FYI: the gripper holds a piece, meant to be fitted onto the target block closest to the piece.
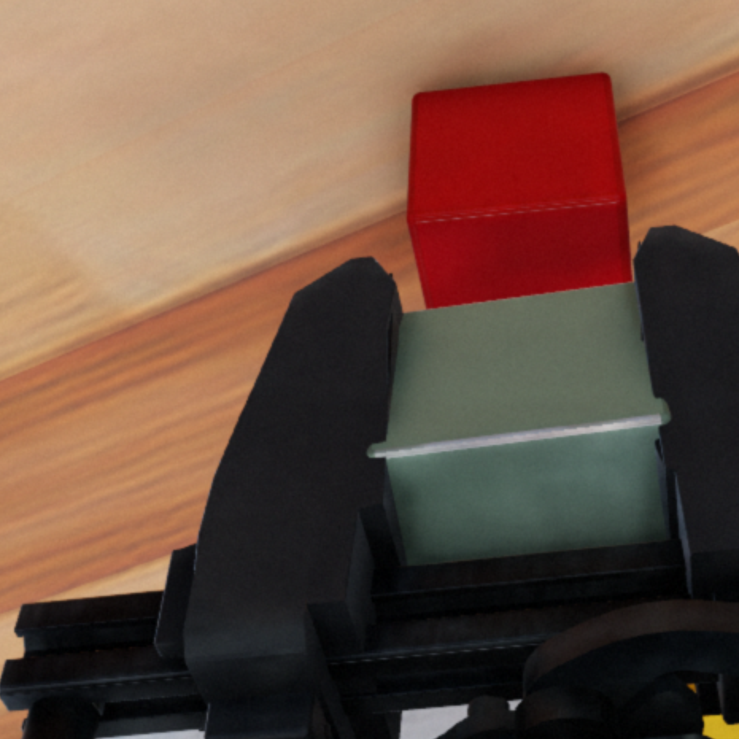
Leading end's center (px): [532, 403]
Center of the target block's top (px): [526, 286]
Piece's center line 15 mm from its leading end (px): [535, 477]
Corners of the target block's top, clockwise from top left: [403, 220], [627, 196], [638, 347], [437, 367]
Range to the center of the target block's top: 19.3 cm
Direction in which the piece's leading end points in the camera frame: [0.00, -0.48, 0.88]
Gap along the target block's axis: 32.6 mm
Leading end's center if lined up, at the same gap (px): [536, 468]
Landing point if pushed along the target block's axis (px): [523, 221]
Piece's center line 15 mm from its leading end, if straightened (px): [537, 505]
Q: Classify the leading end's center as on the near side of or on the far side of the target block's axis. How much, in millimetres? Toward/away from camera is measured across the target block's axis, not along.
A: 12.3 mm to the near side
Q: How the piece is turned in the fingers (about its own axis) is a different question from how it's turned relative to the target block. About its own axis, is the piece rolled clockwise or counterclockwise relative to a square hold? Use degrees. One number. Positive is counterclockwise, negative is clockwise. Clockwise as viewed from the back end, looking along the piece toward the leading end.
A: 1
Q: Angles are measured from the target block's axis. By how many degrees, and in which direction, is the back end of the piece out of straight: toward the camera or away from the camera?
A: 16°, toward the camera
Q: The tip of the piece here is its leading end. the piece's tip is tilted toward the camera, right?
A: no
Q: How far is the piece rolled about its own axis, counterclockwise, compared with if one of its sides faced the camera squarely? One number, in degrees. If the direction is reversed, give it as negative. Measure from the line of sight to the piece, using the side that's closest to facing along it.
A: 6
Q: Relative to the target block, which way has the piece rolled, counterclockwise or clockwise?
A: Counterclockwise
